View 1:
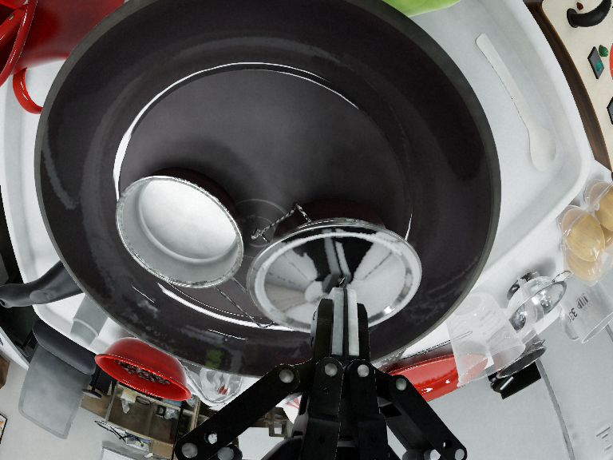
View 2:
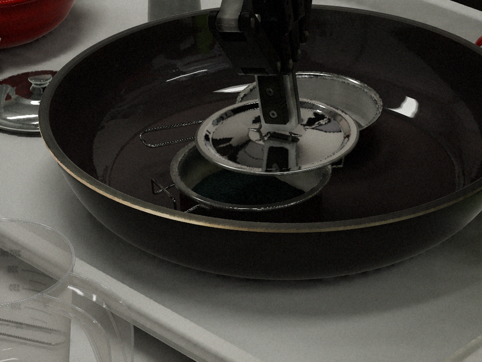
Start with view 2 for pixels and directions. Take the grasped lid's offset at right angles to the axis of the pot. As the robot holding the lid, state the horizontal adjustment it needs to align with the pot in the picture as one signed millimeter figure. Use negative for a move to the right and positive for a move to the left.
+16.0 mm
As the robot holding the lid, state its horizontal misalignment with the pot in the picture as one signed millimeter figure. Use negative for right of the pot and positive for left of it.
-16.0 mm
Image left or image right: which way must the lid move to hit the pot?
Image left
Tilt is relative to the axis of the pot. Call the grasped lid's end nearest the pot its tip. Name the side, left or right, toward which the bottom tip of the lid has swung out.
right
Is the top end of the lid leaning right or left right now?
Left
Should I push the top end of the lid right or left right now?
Right
